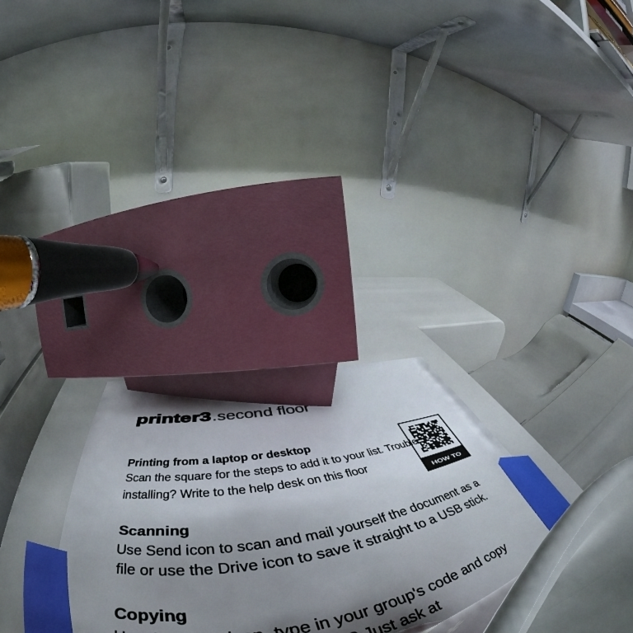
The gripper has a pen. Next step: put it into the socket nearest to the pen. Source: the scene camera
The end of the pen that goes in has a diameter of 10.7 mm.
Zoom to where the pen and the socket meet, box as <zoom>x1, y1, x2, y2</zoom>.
<zoom>60, 230, 220, 390</zoom>
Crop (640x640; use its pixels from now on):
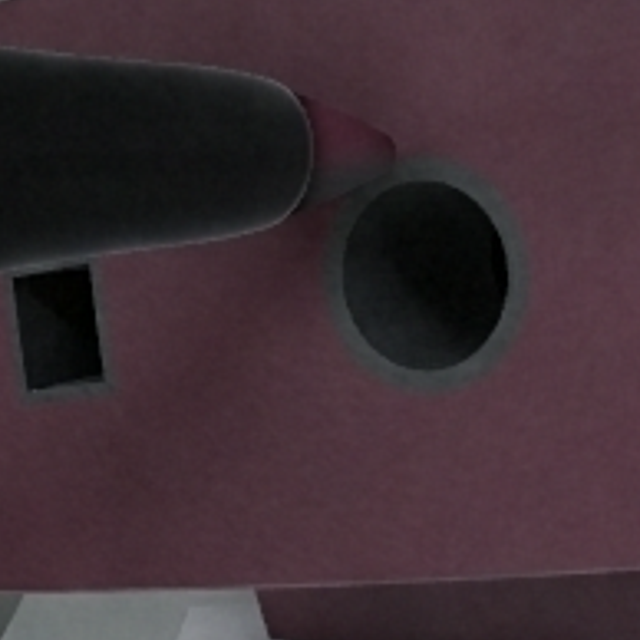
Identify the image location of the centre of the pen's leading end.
(377, 153)
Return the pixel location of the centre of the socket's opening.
(422, 275)
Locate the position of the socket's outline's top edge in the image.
(419, 179)
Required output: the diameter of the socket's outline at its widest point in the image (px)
191 px
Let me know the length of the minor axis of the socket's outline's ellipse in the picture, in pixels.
164 px
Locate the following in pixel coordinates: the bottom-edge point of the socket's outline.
(427, 371)
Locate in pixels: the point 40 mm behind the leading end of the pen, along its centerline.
(40, 158)
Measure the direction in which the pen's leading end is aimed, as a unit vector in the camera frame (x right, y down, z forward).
[-0.02, -0.14, 0.99]
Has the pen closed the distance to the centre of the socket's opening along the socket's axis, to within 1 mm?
yes
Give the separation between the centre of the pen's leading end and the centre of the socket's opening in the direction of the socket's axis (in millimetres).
0.6 mm
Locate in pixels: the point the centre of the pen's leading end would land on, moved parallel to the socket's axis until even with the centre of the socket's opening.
(381, 153)
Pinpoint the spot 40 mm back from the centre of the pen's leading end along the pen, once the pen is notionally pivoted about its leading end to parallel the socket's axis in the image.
(37, 140)
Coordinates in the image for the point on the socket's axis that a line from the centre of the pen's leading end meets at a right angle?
(418, 276)
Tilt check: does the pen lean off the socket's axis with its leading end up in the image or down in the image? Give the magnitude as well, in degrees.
up, 1°
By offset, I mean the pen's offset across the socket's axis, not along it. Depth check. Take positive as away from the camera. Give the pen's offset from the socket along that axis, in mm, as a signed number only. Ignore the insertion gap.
+3.4
